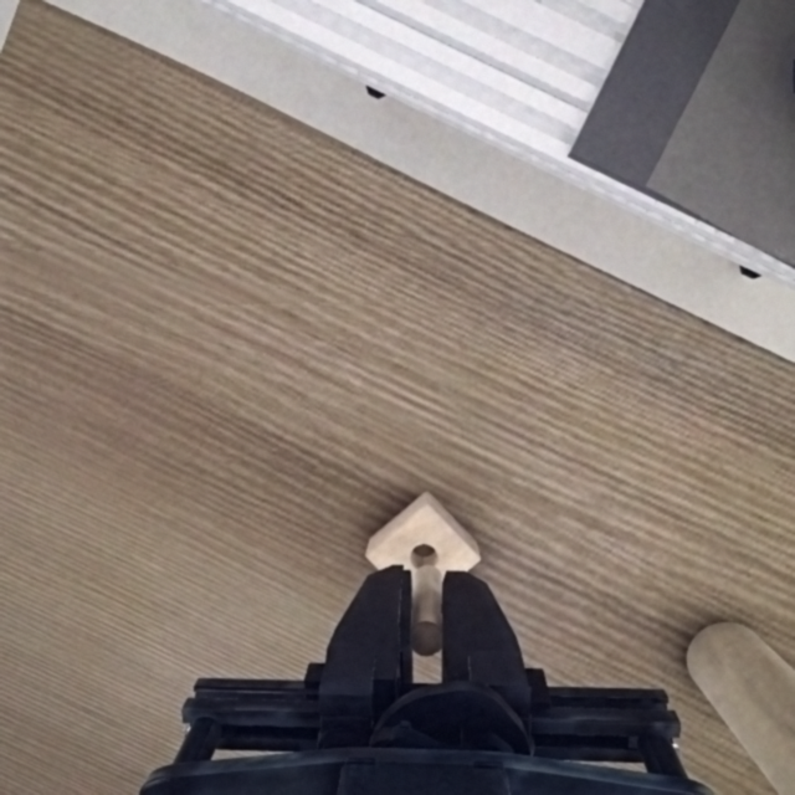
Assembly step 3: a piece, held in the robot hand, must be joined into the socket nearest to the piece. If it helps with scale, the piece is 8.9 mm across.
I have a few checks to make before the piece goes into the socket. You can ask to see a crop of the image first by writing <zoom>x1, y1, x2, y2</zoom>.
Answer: <zoom>350, 510, 490, 650</zoom>
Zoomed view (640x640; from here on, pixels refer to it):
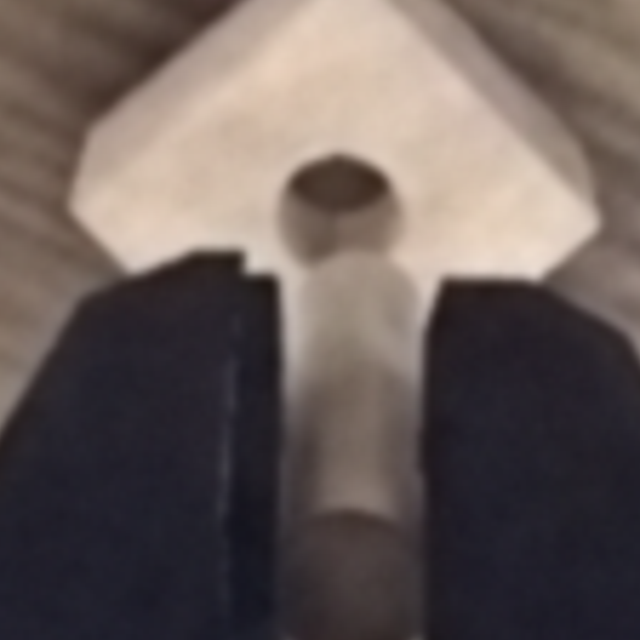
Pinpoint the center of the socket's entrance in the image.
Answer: (338, 218)
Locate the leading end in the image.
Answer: (359, 311)
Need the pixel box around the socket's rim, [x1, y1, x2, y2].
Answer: [276, 158, 401, 278]
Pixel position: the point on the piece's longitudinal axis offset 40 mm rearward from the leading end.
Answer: (351, 542)
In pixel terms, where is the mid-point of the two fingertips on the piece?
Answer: (355, 424)
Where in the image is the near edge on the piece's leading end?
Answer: (359, 247)
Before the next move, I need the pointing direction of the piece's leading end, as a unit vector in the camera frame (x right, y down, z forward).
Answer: [0.06, -0.03, 1.00]
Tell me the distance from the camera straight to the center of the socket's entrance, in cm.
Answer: 23.0 cm
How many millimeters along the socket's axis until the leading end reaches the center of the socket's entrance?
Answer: 25.1 mm
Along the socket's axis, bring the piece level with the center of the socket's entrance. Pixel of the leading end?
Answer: (359, 181)
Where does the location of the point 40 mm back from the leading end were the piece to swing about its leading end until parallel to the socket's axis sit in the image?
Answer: (360, 603)
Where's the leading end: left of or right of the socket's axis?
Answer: right
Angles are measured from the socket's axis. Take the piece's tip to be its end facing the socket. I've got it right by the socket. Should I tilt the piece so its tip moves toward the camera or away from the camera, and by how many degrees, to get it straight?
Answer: Tip toward the camera, 4.9°
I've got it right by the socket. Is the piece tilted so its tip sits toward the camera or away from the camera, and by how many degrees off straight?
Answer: Tip away from the camera, 4.9°
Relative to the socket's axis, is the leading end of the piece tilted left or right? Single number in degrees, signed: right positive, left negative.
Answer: +0.7
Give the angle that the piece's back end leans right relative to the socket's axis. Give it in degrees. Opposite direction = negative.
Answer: -0.7
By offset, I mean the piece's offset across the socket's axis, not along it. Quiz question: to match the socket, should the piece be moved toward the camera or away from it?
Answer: Away from it
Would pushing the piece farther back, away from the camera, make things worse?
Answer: No
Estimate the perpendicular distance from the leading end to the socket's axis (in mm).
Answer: 3.4 mm
